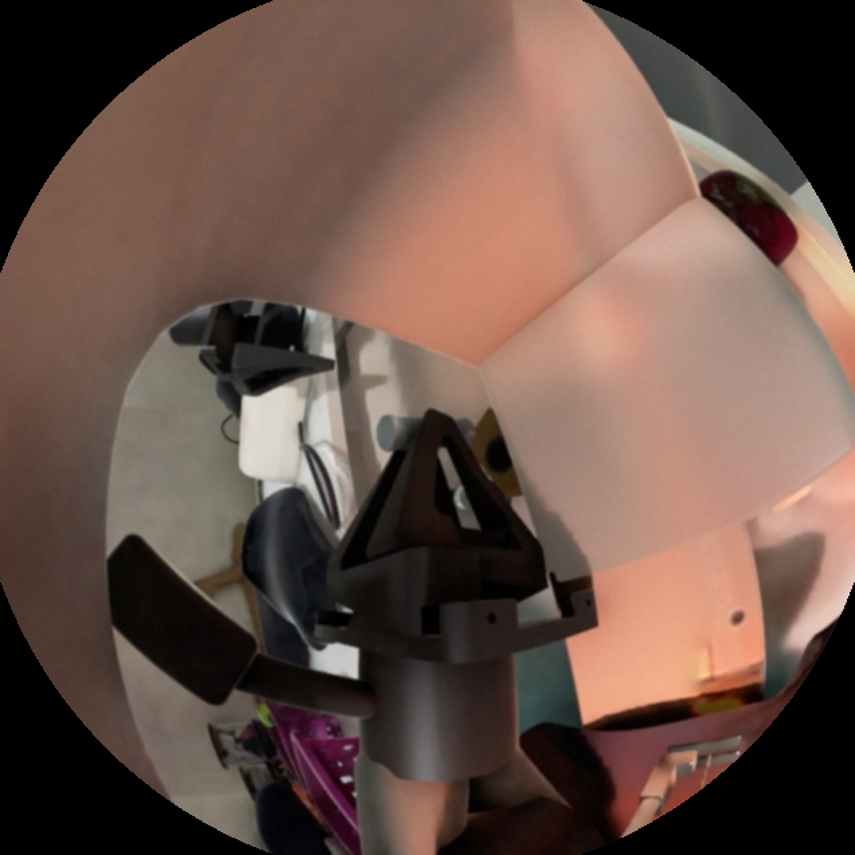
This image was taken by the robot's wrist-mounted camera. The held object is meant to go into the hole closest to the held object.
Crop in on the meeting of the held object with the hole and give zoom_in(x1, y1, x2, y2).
zoom_in(380, 370, 550, 540)
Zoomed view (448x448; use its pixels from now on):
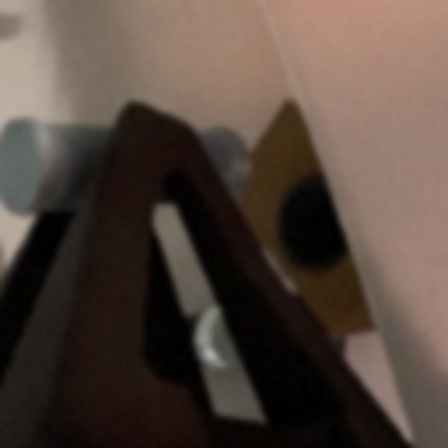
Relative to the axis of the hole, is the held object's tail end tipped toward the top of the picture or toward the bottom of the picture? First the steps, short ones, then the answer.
Leading end at (222, 166)
50 mm back along its center line: (16, 166)
If it were straight, that would be at (16, 141)
The difference has a component of 24.9 px toward the bottom of the picture
At about 6.04 px/mm, that's 24.9 / 6.04 = 4.1 mm
Its tail end leans asin(4.1 / 50) = 5° that way, so its leading end points toward the top of the picture
So: down
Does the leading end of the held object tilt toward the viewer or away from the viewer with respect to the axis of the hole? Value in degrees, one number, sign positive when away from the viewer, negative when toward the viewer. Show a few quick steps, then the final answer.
Leading end at (222, 166)
50 mm back along its center line: (16, 166)
If it were straight, that would be at (16, 141)
The difference has a component of 1.7 px toward the viewer
At about 3.21 px/mm, that's 1.7 / 3.21 = 0.5 mm
Its tail end leans asin(0.5 / 50) = 1° that way, so its leading end points away from the viewer
So: 1
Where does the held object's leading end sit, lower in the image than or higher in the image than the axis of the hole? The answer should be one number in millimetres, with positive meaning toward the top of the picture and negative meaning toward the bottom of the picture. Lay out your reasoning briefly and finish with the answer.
Leading end at (222, 166), hole at (314, 223)
Gap along the axis ≈ 31.0 mm
Pushed straight in, it lands at (311, 177)
Its miss has a component of 45.8 px toward the top of the picture
Scale that way ≈ 4.33 px/mm
Offset = 45.8 / 4.33 = 10.6 mm
So: 10.6
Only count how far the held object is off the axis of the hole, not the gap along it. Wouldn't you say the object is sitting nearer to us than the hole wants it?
No
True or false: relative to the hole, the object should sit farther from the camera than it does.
False
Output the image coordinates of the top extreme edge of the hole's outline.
(318, 181)
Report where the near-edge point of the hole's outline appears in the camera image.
(348, 227)
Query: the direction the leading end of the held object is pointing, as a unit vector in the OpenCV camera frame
[0.76, 0.01, 0.65]
